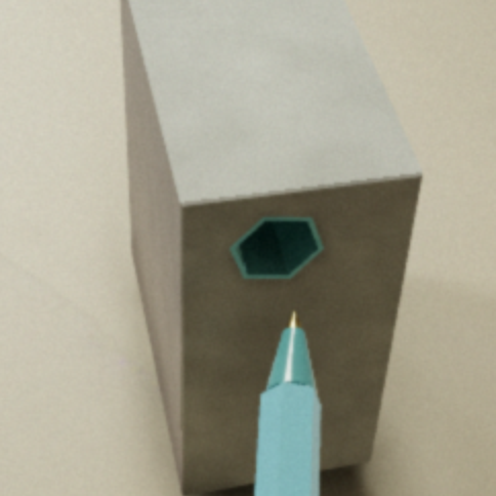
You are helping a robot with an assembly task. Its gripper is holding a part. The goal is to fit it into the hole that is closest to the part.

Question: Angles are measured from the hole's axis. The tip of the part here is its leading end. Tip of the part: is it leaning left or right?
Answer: Right.
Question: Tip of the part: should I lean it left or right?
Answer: Left.
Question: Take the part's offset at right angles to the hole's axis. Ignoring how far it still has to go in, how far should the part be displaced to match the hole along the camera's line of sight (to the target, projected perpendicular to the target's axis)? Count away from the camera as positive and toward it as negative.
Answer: +5.0 mm
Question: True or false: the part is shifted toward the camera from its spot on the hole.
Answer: True
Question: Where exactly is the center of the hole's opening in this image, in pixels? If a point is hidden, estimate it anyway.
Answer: [277, 248]
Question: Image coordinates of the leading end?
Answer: [294, 312]
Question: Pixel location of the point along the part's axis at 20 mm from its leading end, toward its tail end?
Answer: [289, 440]
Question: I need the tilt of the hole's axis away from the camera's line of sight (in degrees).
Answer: 48.5°
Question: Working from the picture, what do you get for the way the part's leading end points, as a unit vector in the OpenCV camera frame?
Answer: [-0.01, -0.74, 0.68]
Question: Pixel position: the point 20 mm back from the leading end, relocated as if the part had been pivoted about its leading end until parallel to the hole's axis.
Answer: [332, 432]
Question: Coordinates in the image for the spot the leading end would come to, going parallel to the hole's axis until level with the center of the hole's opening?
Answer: [267, 227]
